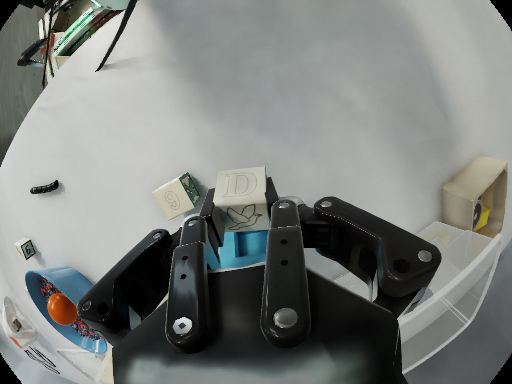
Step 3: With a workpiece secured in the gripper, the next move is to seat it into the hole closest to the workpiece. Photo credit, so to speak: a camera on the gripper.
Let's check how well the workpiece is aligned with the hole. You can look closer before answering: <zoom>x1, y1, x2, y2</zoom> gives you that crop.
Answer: <zoom>200, 170, 320, 290</zoom>
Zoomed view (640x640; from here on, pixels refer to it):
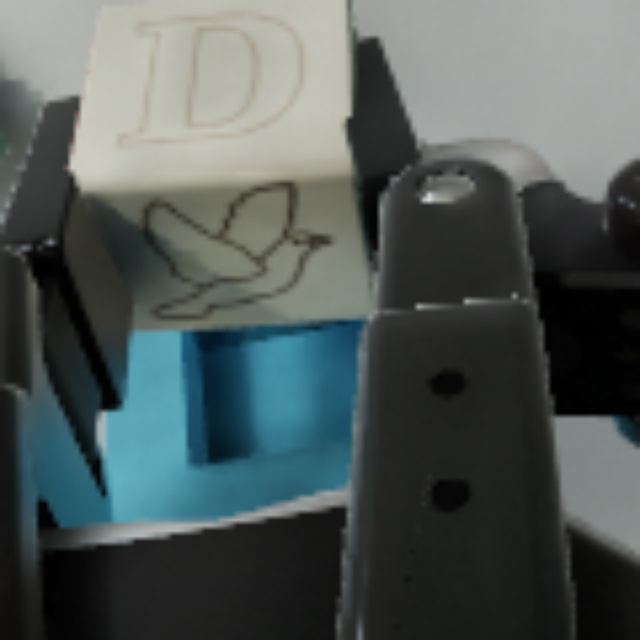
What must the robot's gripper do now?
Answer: Swing the workpiece's tail end 6.5° farther from the camera, pivoting on its leading end. Roll it 8.4° counterclockwise, as seen from its tail end. Move the workpiece 3.3 mm closer to the camera. Then guide it straight in.
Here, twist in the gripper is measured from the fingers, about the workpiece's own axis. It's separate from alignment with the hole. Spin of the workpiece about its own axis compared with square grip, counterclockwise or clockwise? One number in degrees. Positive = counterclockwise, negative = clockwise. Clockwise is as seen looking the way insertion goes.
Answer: -7.7
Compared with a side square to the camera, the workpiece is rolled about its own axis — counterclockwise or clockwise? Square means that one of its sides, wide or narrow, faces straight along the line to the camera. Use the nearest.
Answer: clockwise
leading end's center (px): (259, 235)
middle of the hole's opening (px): (292, 358)
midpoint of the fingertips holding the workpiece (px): (229, 139)
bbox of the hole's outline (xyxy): [178, 257, 422, 468]
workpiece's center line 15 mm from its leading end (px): (238, 160)
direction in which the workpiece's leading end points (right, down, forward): [0.14, 0.68, 0.72]
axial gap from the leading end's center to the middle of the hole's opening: 22.4 mm
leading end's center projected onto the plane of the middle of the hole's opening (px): (289, 340)
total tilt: 6.5°
